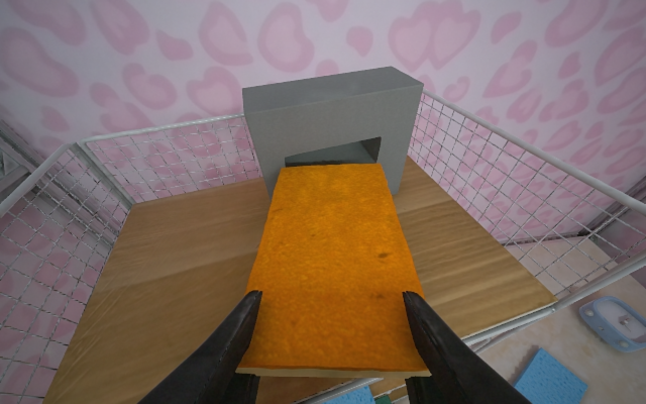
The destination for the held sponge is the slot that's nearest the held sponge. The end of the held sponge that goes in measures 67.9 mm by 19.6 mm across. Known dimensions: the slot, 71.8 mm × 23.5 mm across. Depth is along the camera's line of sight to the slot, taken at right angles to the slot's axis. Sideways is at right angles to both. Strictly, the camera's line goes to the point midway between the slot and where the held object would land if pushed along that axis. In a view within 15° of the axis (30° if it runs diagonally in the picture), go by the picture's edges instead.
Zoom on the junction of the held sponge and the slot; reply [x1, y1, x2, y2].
[200, 50, 540, 390]
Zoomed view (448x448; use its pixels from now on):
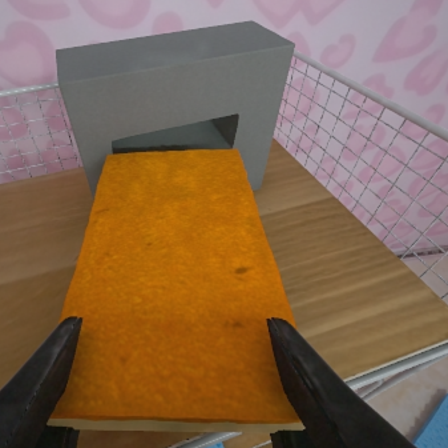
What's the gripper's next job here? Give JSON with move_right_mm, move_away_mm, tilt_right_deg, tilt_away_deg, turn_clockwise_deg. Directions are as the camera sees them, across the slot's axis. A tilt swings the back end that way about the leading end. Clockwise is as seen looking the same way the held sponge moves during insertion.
{"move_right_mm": 7.5, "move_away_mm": 0.1, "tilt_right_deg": 14, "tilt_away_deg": 10, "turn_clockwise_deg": -1}
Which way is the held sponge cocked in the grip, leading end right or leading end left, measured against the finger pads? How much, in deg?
0°
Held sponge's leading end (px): (171, 163)
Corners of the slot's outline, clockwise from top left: (109, 139), (239, 113), (234, 148), (117, 174)
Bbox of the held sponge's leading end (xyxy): [111, 147, 235, 177]
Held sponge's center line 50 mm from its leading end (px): (172, 234)
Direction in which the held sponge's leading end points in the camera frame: [0.02, -0.66, 0.75]
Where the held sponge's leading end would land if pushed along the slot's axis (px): (165, 151)
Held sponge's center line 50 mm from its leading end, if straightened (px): (207, 234)
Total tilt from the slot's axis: 17°
